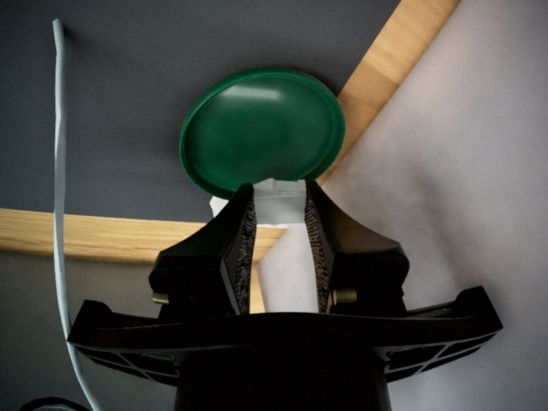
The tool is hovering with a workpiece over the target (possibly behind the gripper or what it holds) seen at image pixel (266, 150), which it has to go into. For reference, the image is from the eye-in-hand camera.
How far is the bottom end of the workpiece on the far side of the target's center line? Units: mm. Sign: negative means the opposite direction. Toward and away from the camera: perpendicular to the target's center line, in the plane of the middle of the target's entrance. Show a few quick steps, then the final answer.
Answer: Leading end at (279, 197), target at (266, 150)
Gap along the axis ≈ 16.8 mm
Pushed straight in, it lands at (272, 174)
Its miss has a component of 24.1 px further from the camera
Scale that way ≈ 1.26 px/mm
Offset = 24.1 / 1.26 = 19.1 mm
Answer: 19.1

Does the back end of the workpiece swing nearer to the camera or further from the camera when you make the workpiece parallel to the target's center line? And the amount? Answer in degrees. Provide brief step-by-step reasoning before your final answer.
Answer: If it were straight, the workpiece would be seen about 55° from end-on
It's seen about 48° from end-on
Its back end leans 55 - 48 = 7° nearer to the camera, so its leading end points further from the camera
Answer: further, 7 degrees

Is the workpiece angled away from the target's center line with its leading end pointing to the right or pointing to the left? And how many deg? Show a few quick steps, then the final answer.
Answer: Leading end at (279, 197)
10 mm back along its center line: (279, 212)
If it were straight, that would be at (283, 213)
The difference has a component of 3.8 px to the left
At about 1.98 px/mm, that's 3.8 / 1.98 = 1.9 mm
Its back end leans asin(1.9 / 10) = 11° that way, so its leading end points to the right
Answer: right, 11 degrees

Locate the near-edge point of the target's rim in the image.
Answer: (245, 80)

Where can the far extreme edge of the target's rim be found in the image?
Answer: (280, 196)

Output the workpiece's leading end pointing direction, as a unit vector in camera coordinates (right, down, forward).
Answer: [-0.01, -0.76, 0.64]
